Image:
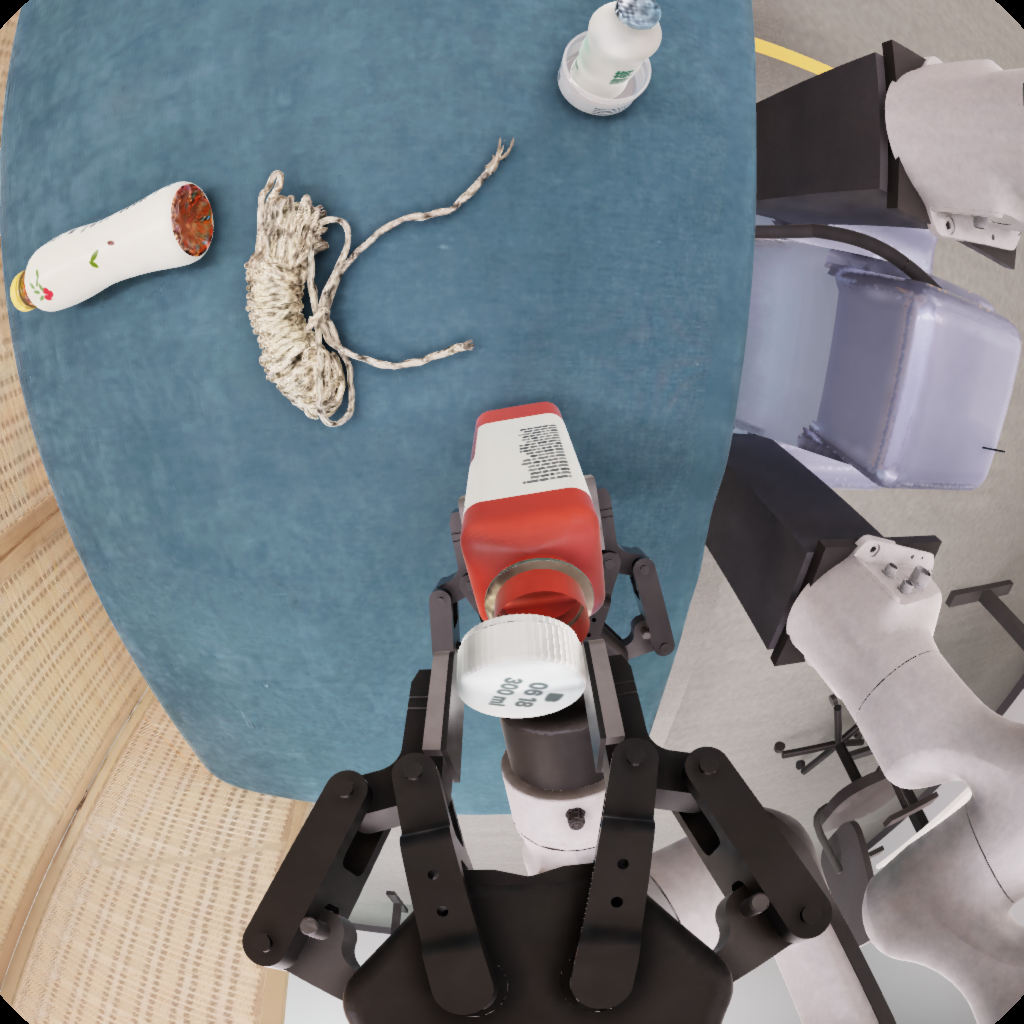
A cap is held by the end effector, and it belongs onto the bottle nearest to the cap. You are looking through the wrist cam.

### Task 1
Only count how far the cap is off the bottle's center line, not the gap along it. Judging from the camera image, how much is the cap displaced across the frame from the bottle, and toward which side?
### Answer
8.4 mm toward the left

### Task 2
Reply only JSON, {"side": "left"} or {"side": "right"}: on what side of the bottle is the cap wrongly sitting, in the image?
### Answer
{"side": "left"}

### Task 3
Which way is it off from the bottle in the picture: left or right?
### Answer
Left

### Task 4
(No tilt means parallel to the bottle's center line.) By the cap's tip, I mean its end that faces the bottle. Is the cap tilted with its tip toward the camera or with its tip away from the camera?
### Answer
It's tilted 12° with its tip toward the camera.

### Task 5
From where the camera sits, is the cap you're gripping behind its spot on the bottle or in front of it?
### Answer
In front

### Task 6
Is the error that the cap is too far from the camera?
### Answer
No

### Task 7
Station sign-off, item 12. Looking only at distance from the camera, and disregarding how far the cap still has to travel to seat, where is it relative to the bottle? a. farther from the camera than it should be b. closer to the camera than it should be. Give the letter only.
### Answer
b
